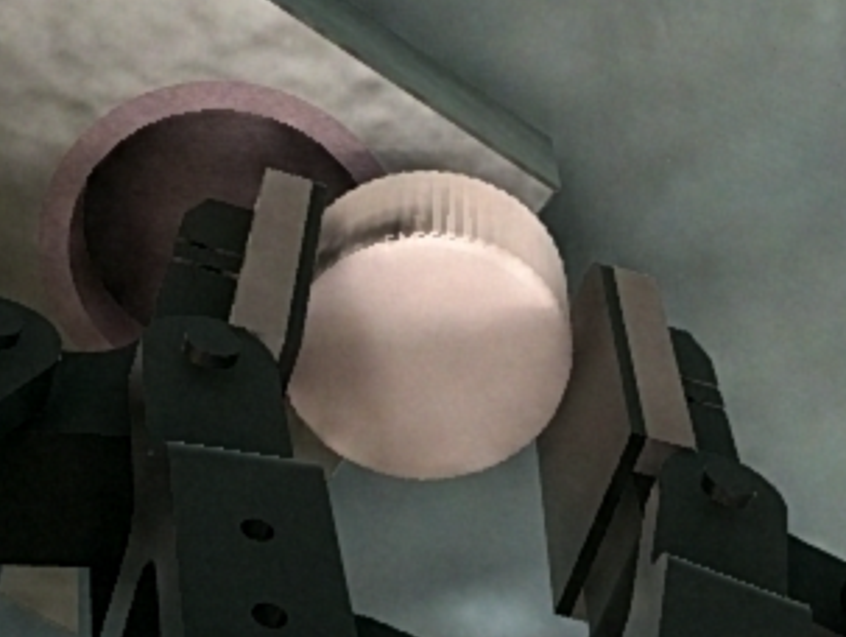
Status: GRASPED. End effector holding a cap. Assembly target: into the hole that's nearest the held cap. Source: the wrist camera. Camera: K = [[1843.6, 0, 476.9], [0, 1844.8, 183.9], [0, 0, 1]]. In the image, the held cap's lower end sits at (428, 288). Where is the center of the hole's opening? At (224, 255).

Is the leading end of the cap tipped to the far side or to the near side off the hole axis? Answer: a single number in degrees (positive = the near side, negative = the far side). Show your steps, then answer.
If it were straight, the cap would be seen about 25° from end-on
It's seen about 30° from end-on
Its tail end leans 30 - 25 = 5° to the far side, so its leading end points to the near side
Answer: 5
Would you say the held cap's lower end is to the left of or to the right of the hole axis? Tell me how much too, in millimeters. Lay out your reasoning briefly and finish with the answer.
Leading end at (428, 288), hole at (224, 255)
Gap along the axis ≈ 5.2 mm
Pushed straight in, it lands at (428, 270)
Its miss has a component of 204.2 px right
Scale that way ≈ 8.53 px/mm
Offset = 204.2 / 8.53 = 23.9 mm
Answer: Right, 23.9 mm
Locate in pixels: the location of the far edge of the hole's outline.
(210, 391)
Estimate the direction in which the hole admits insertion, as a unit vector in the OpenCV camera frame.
[-0.03, -0.37, 0.93]
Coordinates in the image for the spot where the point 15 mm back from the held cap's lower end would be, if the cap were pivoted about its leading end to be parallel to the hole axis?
(428, 348)
